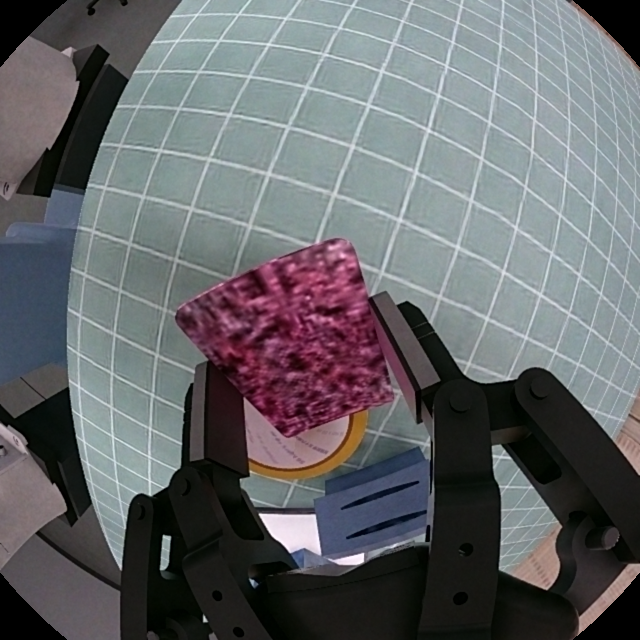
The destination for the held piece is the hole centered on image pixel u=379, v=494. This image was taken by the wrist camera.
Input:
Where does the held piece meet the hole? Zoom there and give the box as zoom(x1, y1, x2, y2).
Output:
zoom(190, 260, 570, 640)
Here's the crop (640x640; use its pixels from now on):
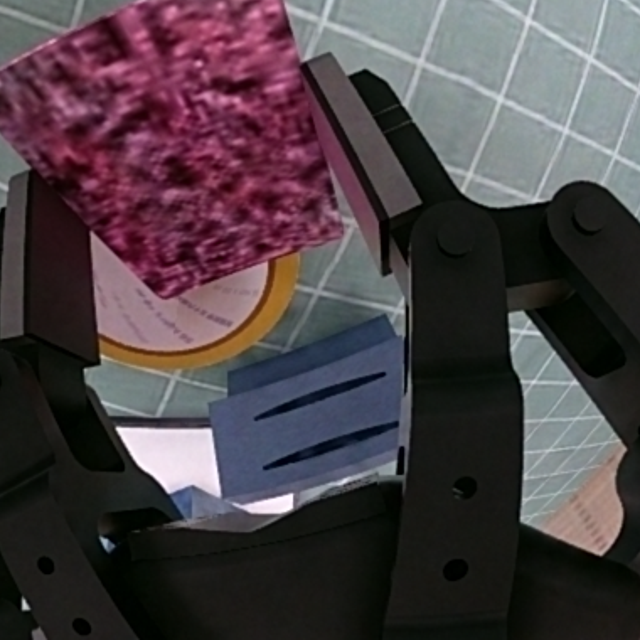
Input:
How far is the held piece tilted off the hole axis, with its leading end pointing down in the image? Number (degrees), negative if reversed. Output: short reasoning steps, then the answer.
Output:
Leading end at [251, 268]
50 mm back along its center line: [185, 161]
If it were straight, that would be at [171, 140]
The difference has a component of 23.1 px down in the image
At about 3.03 px/mm, that's 23.1 / 3.03 = 7.6 mm
Its back end leans asin(7.6 / 50) = 9° that way, so its leading end points up in the image
Answer: -9
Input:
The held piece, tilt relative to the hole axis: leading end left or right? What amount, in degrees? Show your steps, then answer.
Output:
Leading end at [251, 268]
50 mm back along its center line: [185, 161]
If it were straight, that would be at [171, 140]
The difference has a component of 15.3 px right
At about 4.52 px/mm, that's 15.3 / 4.52 = 3.4 mm
Its back end leans asin(3.4 / 50) = 4° that way, so its leading end points left
Answer: Left, 4 degrees
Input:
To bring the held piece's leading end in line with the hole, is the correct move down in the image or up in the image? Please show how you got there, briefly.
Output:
Leading end at [251, 268], hole at [318, 395]
Gap along the axis ≈ 82.2 mm
Pushed straight in, it lands at [320, 371]
Its miss has a component of 23.3 px up in the image
Scale that way ≈ 2.17 px/mm
Offset = 23.3 / 2.17 = 10.7 mm
Answer: Down
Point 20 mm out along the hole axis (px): [305, 379]
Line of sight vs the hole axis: 23 degrees
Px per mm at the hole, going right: 2.5
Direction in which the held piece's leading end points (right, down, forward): [0.32, 0.70, 0.64]
